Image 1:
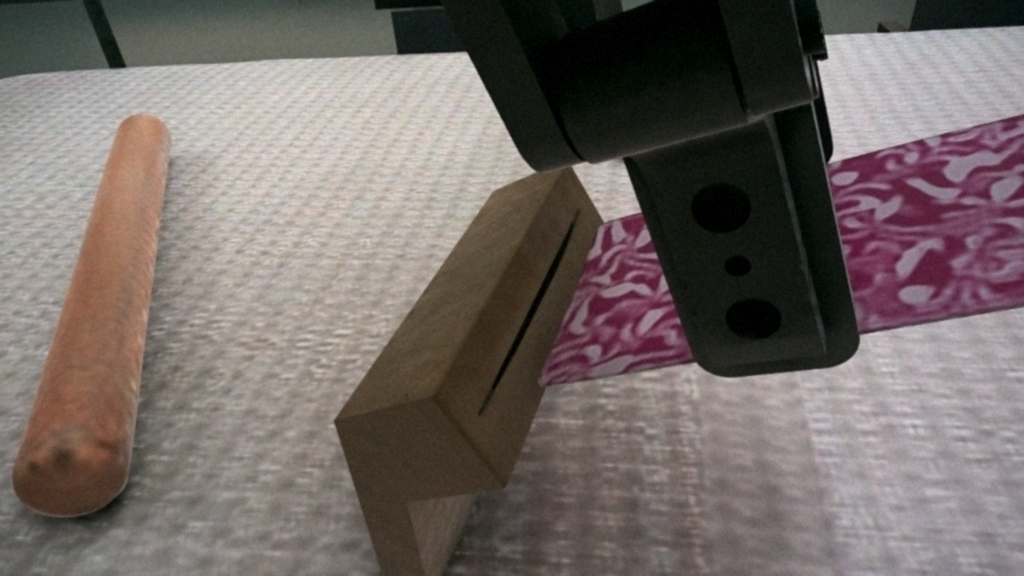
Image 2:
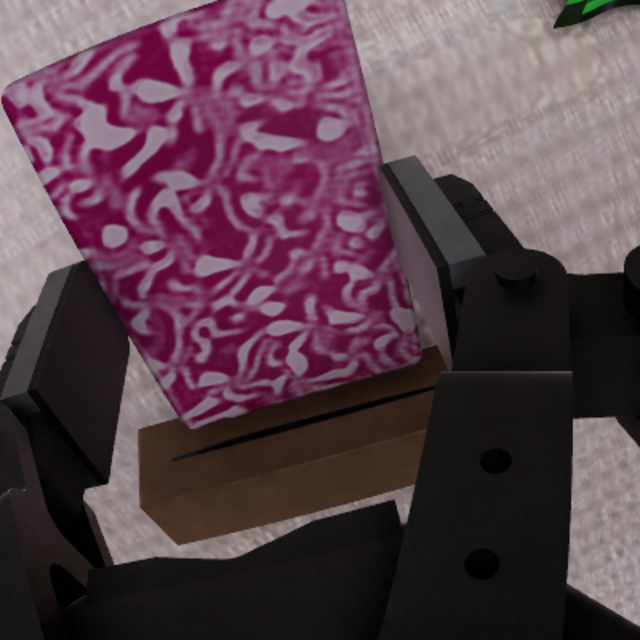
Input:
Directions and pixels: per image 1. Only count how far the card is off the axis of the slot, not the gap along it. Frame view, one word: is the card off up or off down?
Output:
down

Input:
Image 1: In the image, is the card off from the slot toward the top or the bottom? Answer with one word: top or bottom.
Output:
bottom

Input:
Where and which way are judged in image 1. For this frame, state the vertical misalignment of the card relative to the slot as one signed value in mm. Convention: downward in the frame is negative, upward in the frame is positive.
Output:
-1.9 mm

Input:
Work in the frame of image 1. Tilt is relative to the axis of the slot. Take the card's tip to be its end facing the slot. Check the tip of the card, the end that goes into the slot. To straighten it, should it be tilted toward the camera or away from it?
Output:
Away from it

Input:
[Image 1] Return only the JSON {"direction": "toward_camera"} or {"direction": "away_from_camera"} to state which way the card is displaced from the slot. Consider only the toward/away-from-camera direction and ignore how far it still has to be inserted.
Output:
{"direction": "away_from_camera"}

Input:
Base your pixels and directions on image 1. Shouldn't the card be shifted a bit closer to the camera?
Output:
Yes

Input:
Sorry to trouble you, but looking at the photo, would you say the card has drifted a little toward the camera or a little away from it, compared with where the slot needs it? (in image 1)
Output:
away

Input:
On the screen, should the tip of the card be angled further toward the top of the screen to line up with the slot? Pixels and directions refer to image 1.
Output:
No

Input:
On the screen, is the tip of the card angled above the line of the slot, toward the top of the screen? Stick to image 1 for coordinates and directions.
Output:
Yes

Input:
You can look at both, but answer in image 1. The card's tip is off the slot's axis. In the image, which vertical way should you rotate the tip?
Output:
Down
